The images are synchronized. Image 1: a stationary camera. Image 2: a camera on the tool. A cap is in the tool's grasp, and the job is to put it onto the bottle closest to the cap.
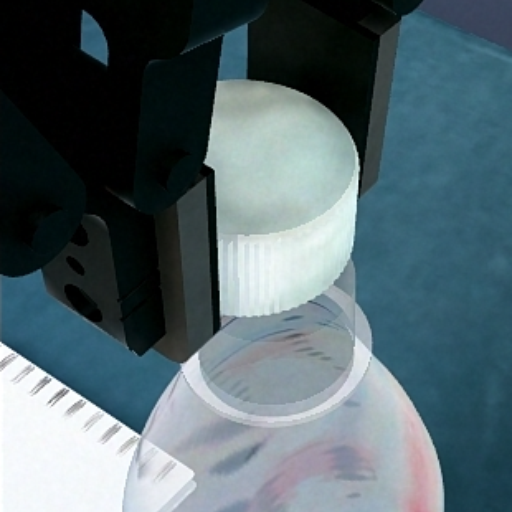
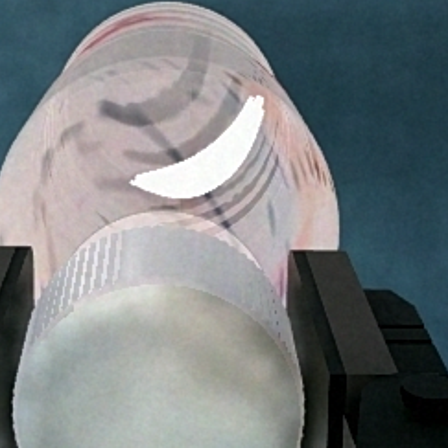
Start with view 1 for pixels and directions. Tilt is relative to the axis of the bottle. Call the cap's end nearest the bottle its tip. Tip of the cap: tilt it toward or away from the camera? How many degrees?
Toward, 3°
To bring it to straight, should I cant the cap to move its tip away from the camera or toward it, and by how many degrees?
Tip toward the camera, 3°
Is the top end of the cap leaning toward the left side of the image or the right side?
Right side
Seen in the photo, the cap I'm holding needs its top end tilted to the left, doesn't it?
Yes
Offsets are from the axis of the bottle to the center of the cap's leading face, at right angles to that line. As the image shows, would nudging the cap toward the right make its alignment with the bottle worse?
No
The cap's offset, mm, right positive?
-3.4 mm
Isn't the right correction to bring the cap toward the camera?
Yes
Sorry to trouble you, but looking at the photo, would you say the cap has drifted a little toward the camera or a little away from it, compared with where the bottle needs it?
away
